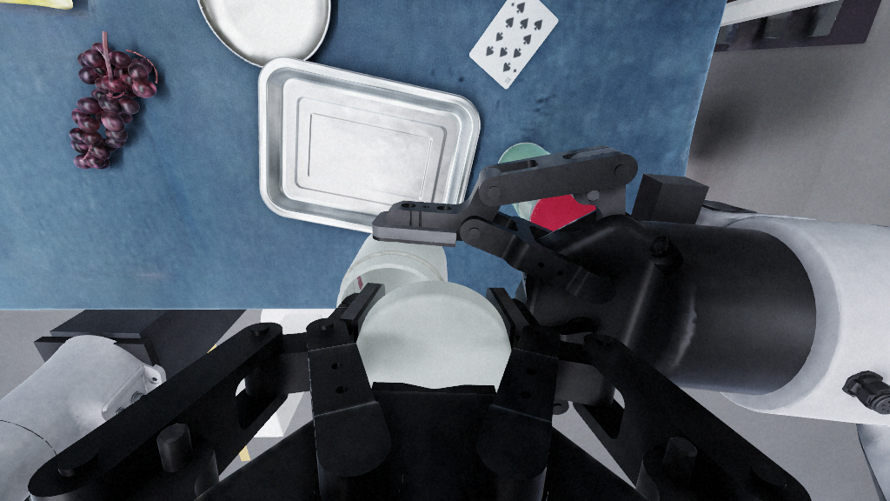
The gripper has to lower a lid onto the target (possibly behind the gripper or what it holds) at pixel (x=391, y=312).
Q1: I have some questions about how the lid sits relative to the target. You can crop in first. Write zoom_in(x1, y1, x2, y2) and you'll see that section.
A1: zoom_in(260, 60, 640, 440)
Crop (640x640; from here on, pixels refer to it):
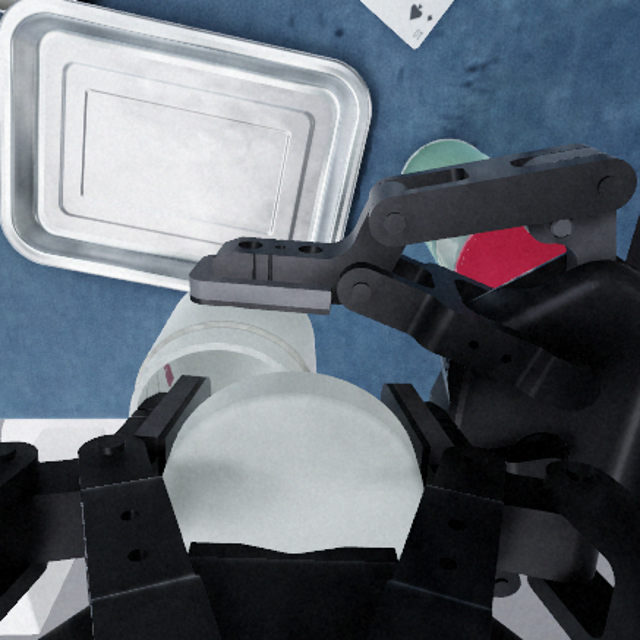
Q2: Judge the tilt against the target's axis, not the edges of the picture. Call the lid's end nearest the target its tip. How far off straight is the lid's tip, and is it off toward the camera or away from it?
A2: 2°, away from the camera
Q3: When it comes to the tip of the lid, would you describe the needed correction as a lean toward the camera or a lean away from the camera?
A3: Toward
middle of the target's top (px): [221, 425]
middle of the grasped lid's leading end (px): [293, 480]
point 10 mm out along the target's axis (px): [215, 450]
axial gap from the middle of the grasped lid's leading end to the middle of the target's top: 19.7 mm
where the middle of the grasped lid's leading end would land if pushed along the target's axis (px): [295, 427]
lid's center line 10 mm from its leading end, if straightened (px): [291, 513]
